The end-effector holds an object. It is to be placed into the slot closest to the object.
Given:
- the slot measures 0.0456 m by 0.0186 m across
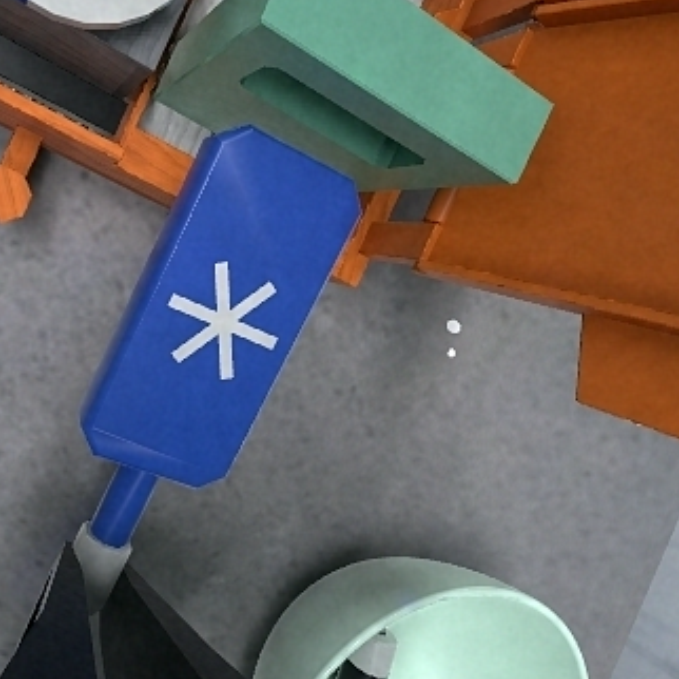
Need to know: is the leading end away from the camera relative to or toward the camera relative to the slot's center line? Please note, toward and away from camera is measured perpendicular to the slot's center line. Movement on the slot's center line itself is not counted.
toward

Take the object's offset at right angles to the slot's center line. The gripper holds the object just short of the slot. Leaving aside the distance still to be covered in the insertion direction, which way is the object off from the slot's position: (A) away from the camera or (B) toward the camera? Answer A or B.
B

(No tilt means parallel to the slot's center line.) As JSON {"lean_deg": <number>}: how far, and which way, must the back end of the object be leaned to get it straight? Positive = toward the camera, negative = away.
{"lean_deg": 6.3}

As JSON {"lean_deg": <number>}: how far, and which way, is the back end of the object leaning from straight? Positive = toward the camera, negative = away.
{"lean_deg": -6.3}

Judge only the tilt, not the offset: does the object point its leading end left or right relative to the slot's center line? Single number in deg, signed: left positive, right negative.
-1.5
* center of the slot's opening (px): x=331, y=122
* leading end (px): x=295, y=152
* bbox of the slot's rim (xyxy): [234, 62, 432, 169]
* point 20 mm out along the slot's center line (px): x=295, y=200
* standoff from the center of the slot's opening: 10 mm
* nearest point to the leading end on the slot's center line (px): x=312, y=162
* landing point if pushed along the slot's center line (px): x=314, y=111
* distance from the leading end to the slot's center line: 5 mm
